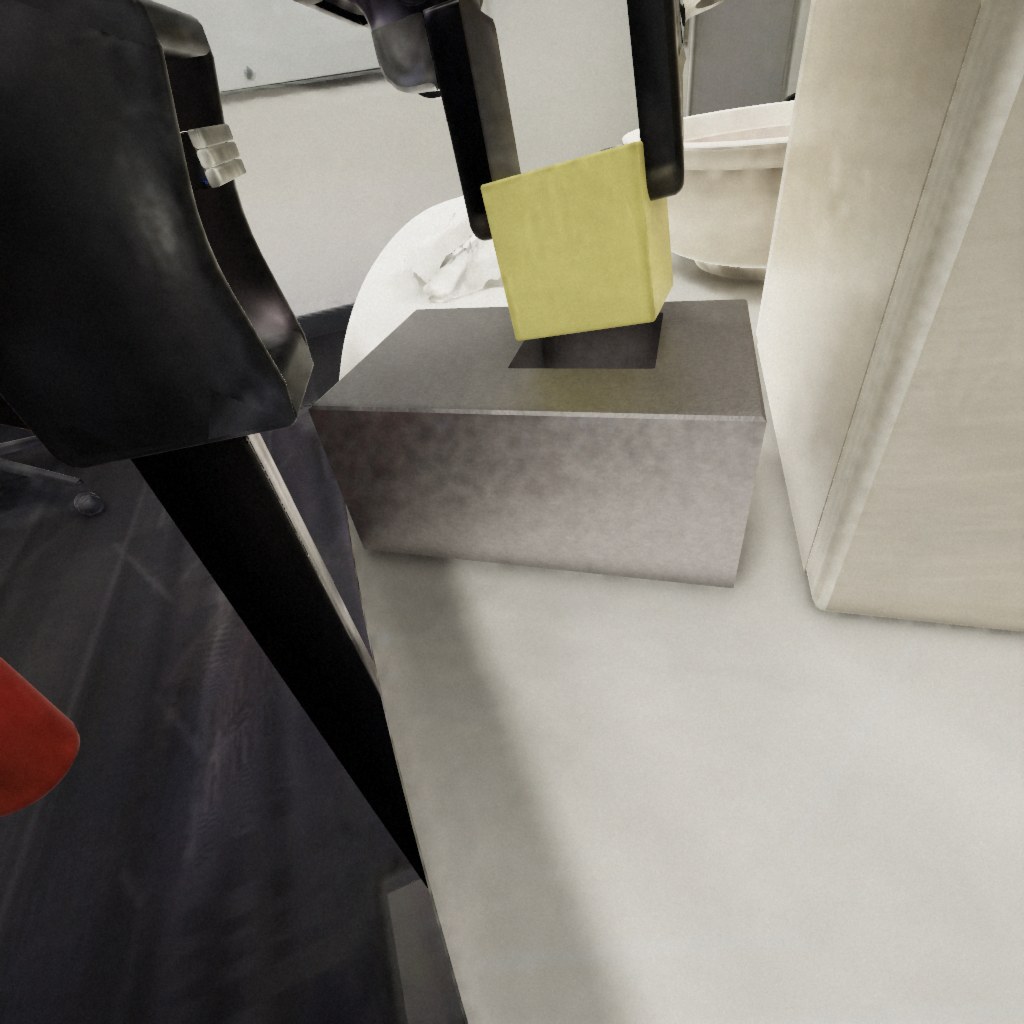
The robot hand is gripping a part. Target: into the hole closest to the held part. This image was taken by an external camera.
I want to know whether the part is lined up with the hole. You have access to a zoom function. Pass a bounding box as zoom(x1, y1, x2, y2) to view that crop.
zoom(410, 120, 720, 430)
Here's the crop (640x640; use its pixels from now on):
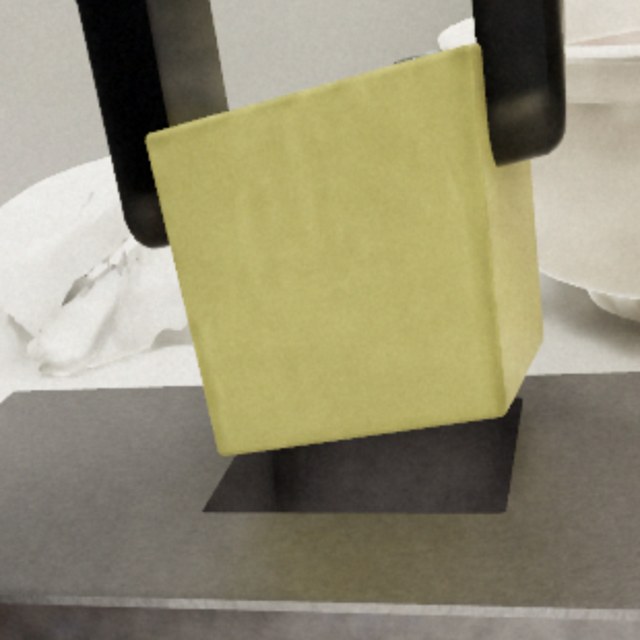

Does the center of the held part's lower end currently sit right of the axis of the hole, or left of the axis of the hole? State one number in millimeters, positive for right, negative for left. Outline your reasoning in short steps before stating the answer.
Lower end at (388, 398), hole at (371, 451)
Gap along the axis ≈ 5.6 mm
Pushed straight in, it lands at (389, 447)
Its miss has a component of 17.9 px right
Scale that way ≈ 8.99 px/mm
Offset = 17.9 / 8.99 = 2.0 mm
Answer: 2.0

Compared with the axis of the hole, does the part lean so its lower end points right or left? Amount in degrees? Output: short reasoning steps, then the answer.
Lower end at (388, 398)
20 mm back along its center line: (358, 196)
If it were straight, that would be at (383, 195)
The difference has a component of 25.5 px left
At about 10.19 px/mm, that's 25.5 / 10.19 = 2.5 mm
Its back end leans asin(2.5 / 20) = 7° that way, so its lower end points right
Answer: Right, 7°

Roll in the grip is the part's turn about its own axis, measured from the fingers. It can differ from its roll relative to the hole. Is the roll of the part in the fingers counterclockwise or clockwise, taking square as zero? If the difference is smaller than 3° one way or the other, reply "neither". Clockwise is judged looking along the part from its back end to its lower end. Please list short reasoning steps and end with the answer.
Across its lower end, its midline runs from (261, 417) to (527, 376)
Square in the fingers, that would run from (258, 421) to (529, 373)
So it's rolled about 5° clockwise
Answer: Clockwise

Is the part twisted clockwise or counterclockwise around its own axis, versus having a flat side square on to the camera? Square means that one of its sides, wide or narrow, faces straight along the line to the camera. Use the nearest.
Clockwise

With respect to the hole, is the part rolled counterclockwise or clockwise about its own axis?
Clockwise

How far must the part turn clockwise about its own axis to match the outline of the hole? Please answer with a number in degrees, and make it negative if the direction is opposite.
-4

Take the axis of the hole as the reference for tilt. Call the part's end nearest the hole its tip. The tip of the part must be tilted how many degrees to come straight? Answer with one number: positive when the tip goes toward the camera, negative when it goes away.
-7°

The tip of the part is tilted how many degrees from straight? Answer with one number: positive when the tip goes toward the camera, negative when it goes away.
+7°
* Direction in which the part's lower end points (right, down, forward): [0.23, 0.83, 0.50]
